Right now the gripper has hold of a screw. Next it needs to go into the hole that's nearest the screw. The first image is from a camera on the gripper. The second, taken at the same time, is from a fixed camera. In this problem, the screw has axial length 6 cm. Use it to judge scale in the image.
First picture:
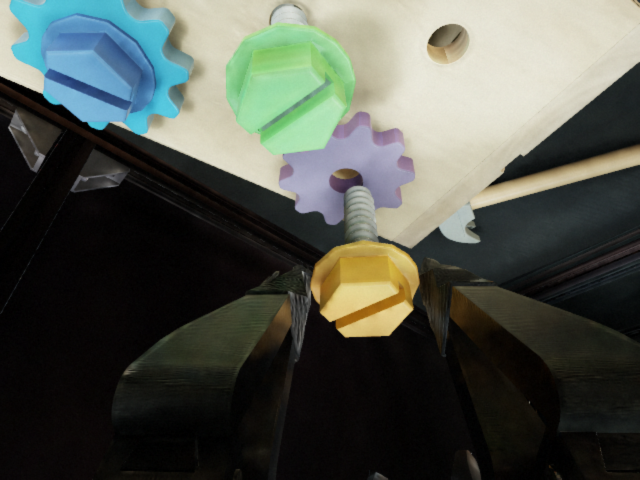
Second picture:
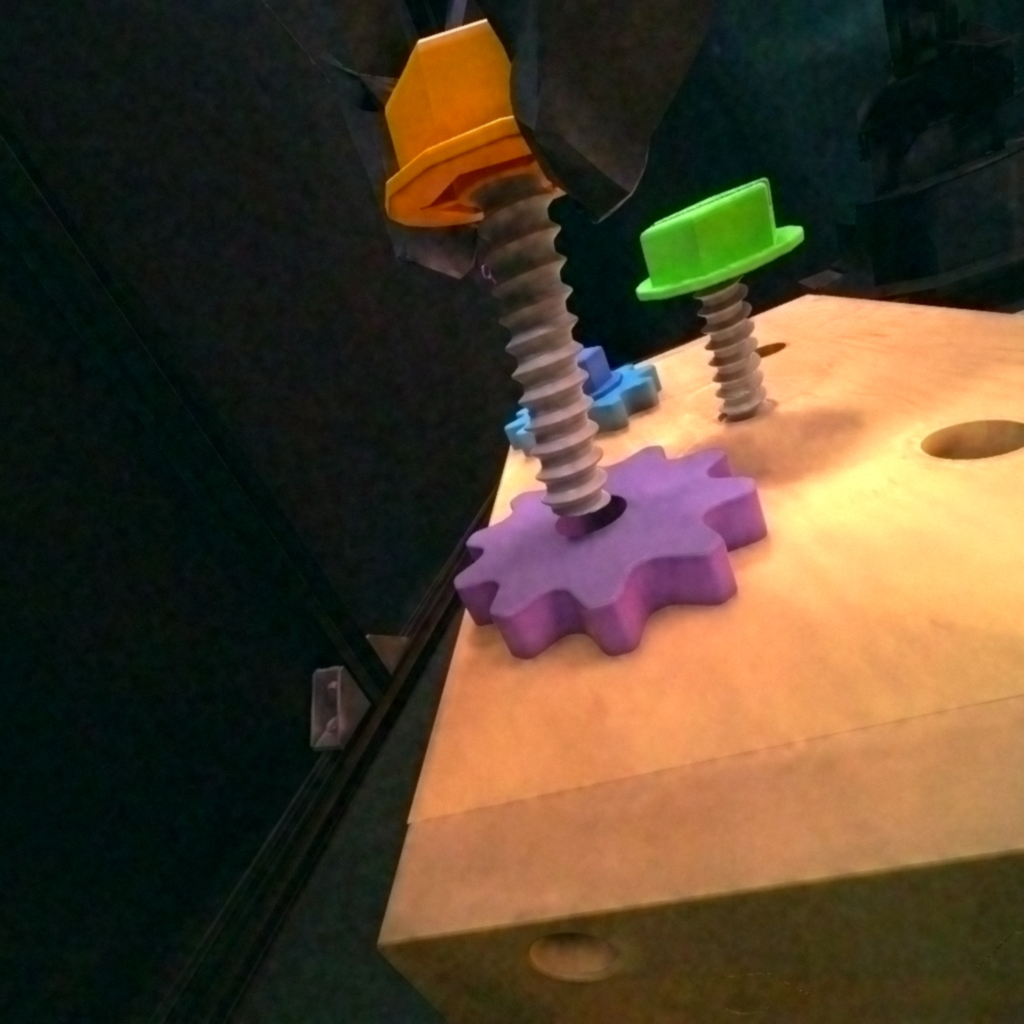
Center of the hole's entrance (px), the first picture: (345, 181)
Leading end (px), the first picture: (357, 196)
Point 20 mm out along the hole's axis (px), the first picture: (346, 218)
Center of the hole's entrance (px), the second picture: (589, 514)
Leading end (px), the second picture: (578, 504)
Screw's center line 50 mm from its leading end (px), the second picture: (505, 159)
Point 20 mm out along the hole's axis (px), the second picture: (547, 411)
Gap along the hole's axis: 5 mm
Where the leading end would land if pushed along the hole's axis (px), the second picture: (589, 529)
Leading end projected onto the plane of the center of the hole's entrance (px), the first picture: (357, 187)

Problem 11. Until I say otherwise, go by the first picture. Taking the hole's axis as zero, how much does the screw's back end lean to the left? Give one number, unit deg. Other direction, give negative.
-1

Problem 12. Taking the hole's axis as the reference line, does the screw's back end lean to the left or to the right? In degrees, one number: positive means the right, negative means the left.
1

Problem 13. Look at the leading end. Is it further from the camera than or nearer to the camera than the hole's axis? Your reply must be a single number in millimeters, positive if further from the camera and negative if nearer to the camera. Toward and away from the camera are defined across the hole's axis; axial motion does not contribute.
4

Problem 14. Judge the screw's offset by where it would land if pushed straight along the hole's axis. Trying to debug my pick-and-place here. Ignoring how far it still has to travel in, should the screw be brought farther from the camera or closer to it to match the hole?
Closer

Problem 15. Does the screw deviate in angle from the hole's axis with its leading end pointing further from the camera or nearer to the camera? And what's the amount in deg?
Further, 11 deg

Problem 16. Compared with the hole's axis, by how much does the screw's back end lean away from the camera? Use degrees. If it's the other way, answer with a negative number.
-11

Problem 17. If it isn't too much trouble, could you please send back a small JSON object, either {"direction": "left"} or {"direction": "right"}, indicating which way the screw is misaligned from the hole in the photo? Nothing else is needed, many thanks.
{"direction": "right"}

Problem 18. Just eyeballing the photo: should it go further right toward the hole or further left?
It should go further left.

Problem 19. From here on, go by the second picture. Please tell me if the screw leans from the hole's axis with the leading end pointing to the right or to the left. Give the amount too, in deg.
Left, 10 deg

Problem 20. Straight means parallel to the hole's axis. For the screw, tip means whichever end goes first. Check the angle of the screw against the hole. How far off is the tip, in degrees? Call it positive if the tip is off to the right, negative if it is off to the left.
-10°
